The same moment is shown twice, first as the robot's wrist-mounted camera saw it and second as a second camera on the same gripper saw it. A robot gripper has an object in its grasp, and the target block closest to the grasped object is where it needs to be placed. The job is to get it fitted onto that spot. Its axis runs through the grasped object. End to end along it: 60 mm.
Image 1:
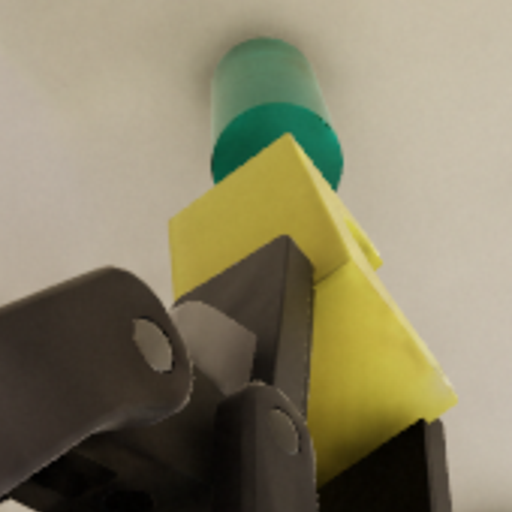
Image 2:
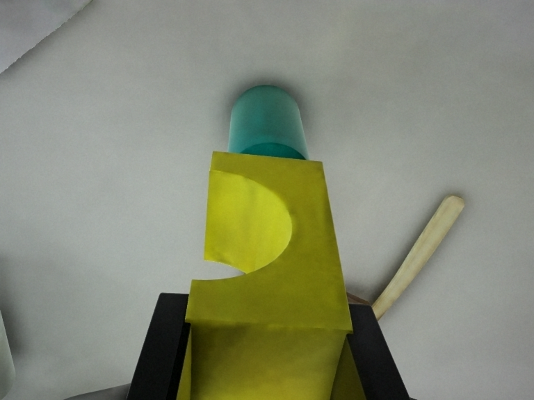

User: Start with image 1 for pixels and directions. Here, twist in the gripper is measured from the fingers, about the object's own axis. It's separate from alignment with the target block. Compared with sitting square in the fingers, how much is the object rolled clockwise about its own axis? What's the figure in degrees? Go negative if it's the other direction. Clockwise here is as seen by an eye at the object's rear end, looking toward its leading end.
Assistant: 1
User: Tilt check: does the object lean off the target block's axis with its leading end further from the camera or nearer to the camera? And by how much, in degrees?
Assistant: Further, 1°
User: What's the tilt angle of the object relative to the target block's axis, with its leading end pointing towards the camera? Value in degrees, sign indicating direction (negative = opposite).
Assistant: -1
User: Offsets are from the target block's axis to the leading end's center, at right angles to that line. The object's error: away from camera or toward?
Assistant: Away from the camera.
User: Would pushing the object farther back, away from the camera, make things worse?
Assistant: Yes
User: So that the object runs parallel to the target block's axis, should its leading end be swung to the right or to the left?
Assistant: Right
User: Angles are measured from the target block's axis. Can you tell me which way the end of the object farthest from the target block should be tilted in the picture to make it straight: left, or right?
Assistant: Left
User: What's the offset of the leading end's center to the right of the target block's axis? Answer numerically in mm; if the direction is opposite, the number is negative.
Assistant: -3.0
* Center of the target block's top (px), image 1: (277,166)
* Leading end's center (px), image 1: (271,232)
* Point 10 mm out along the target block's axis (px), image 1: (280,183)
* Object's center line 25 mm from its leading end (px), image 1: (289,287)
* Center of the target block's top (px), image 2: (269,184)
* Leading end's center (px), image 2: (262,201)
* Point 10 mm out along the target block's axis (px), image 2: (270,199)
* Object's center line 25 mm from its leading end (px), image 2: (261,258)
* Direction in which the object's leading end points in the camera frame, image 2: [0.00, -0.55, 0.83]
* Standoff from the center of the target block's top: 21.1 mm
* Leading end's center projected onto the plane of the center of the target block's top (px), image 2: (260,168)
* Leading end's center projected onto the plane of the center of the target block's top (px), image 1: (266,192)
